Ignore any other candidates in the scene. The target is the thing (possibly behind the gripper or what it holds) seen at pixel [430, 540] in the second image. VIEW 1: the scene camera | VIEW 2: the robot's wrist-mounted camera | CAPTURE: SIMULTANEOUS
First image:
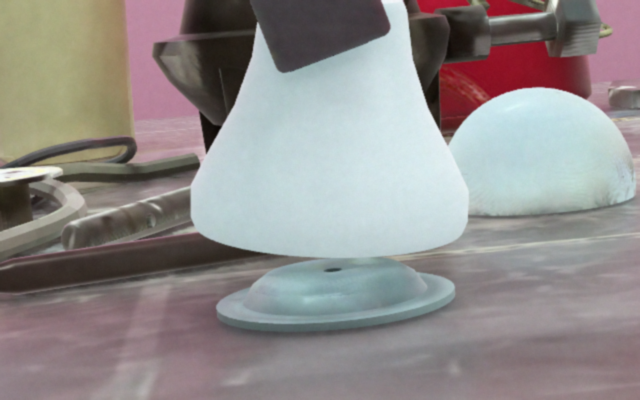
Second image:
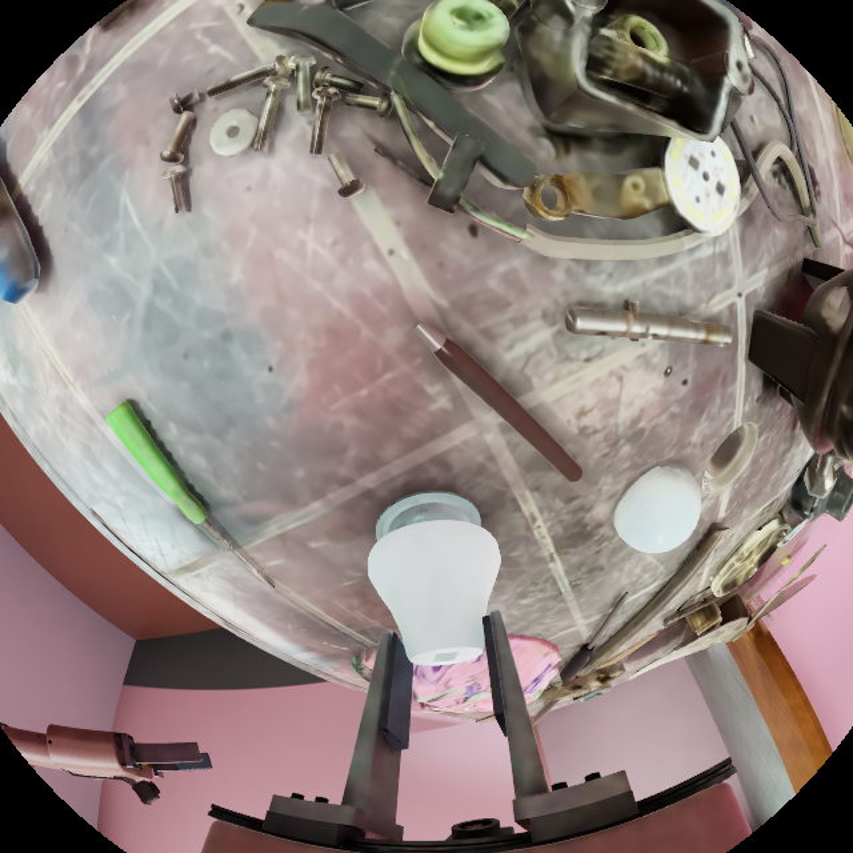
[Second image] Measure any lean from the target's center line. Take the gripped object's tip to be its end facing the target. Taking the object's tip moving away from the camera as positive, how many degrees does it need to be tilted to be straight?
7°
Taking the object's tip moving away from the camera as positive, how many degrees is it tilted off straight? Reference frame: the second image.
-7°
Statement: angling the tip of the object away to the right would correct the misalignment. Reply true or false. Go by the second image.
false
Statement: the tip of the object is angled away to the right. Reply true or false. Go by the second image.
true
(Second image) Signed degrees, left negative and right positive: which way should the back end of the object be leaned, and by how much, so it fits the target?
+2°
